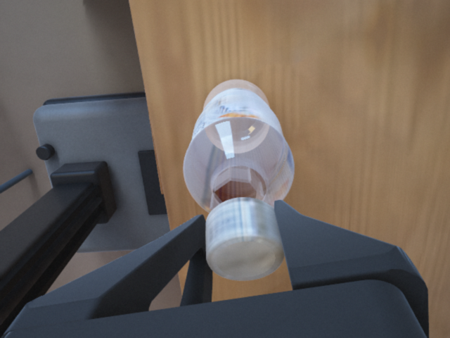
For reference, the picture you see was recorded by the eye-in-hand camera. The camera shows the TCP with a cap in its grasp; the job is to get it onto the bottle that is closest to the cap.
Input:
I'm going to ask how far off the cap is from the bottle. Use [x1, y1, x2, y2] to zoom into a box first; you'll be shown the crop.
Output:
[180, 150, 320, 290]
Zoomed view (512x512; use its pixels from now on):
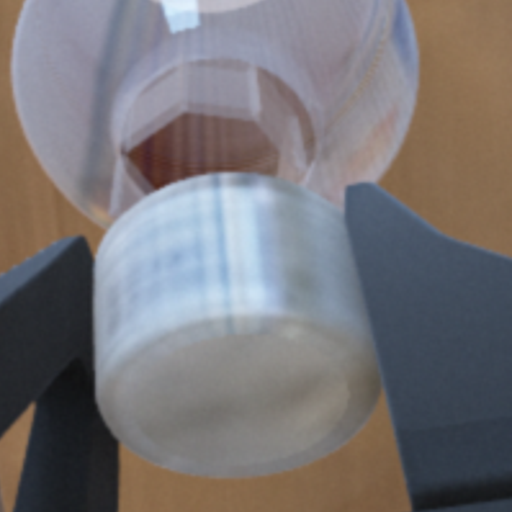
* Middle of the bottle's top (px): (207, 192)
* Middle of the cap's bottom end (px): (227, 257)
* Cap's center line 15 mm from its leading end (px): (237, 367)
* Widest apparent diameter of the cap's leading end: 245 px
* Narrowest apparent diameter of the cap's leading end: 165 px
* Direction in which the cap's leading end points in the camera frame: [-0.03, -0.63, 0.77]
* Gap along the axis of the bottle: 10.6 mm
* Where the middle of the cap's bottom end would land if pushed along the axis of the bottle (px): (225, 212)
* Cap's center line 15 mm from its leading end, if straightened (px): (230, 332)
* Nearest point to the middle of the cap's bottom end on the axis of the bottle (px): (208, 235)
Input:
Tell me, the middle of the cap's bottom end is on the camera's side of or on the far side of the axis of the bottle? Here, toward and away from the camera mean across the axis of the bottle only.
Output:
Far side
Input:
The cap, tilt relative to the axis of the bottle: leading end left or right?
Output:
Left
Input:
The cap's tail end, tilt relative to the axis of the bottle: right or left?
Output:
Right
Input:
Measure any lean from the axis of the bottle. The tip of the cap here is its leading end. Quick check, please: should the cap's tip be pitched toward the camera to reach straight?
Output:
No
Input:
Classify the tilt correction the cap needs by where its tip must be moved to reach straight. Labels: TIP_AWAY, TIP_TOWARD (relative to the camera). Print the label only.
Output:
TIP_AWAY
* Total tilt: 18°
